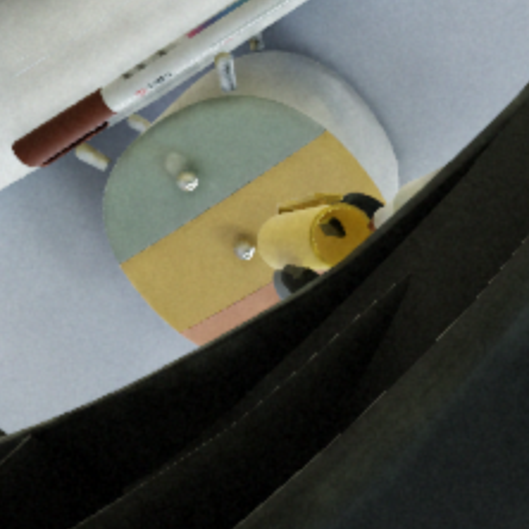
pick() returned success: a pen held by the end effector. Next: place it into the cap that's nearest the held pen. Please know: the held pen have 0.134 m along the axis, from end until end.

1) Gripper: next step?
Tilt the pen's tail end 6.0° down in the image and 11.7° closer to the camera, pivoting on its leading end. Move the pen 2.6 mm closer to the camera. Then slide it straight in.
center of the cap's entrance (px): [342, 236]
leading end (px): [370, 226]
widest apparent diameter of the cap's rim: 58 px
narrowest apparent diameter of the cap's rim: 56 px
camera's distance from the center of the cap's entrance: 12.3 cm
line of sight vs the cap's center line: 17.1°
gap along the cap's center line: 6.6 mm
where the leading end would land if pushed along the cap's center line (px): [357, 228]
